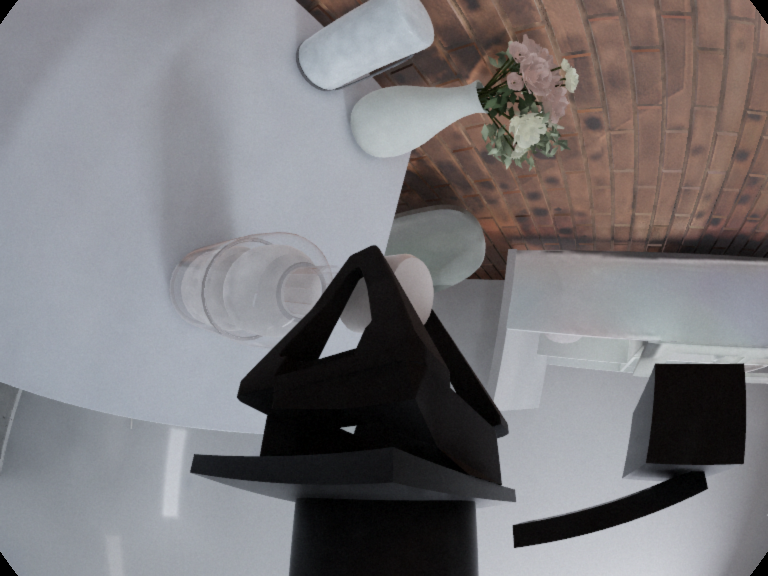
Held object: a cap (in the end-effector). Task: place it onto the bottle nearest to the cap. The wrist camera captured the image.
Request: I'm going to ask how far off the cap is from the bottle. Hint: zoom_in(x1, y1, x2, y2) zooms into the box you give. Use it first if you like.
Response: zoom_in(250, 210, 450, 410)
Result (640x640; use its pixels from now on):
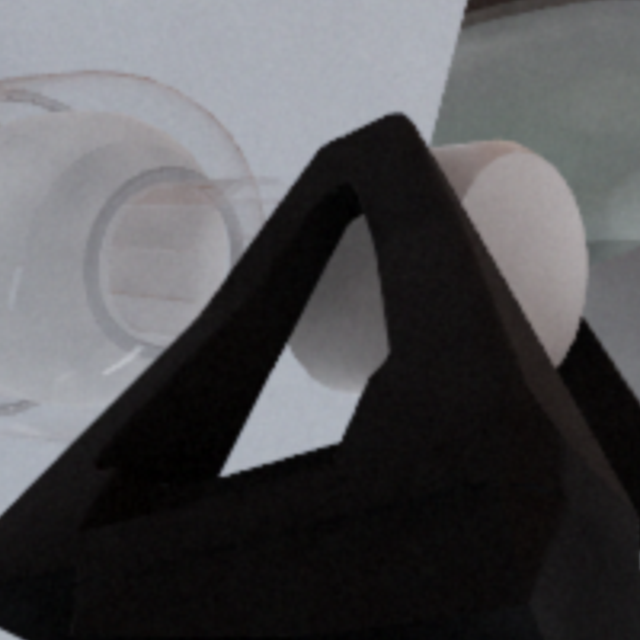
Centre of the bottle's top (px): (263, 268)
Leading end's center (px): (365, 275)
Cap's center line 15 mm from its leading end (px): (442, 274)
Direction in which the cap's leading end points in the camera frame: [-0.77, 0.03, 0.64]
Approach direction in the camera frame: [-0.78, -0.03, 0.62]
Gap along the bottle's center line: 0.0274 m
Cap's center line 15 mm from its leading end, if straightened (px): (443, 280)
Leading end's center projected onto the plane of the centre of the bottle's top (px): (247, 267)
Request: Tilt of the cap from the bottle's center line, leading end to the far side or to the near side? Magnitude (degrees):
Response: Far side, 1 deg
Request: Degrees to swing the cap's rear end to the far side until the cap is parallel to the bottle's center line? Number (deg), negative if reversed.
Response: 1
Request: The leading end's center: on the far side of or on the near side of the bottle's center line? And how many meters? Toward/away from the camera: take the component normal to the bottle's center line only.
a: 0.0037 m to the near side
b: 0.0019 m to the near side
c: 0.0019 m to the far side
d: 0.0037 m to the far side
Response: a
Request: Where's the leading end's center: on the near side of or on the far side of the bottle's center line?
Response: Near side
